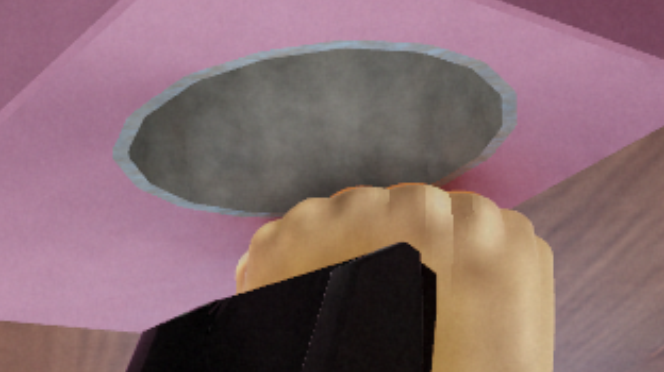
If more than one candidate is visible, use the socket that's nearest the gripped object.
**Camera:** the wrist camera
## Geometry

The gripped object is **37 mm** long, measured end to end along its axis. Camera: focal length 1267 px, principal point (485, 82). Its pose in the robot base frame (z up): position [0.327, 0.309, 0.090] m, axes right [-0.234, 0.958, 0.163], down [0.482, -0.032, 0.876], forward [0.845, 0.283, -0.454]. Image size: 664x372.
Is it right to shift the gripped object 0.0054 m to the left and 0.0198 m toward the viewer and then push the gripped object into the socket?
No. Tilt the gripped object's tail end 6.4° to the right and 13.9° away from the viewer, pivoting on its leading end. Then make that move, and push it straight in.

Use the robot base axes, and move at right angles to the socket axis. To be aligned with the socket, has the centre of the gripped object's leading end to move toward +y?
No

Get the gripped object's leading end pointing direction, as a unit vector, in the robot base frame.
[0.21, 0.16, -0.96]

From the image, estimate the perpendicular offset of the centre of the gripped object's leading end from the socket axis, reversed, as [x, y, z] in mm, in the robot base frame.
[-18.3, -9.3, 0.0]

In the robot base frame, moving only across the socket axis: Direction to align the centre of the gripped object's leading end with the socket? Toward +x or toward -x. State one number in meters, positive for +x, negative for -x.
-0.0183

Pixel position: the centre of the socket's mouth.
(321, 140)

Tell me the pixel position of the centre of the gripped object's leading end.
(396, 269)

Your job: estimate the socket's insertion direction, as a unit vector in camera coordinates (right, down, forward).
[-0.16, -0.88, 0.45]

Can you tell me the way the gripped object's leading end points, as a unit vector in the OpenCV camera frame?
[-0.06, -0.75, 0.66]

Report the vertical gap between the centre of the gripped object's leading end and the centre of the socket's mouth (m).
0.0058 m

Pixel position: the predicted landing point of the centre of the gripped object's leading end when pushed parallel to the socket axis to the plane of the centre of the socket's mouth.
(389, 215)

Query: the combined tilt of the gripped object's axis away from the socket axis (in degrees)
15.3°
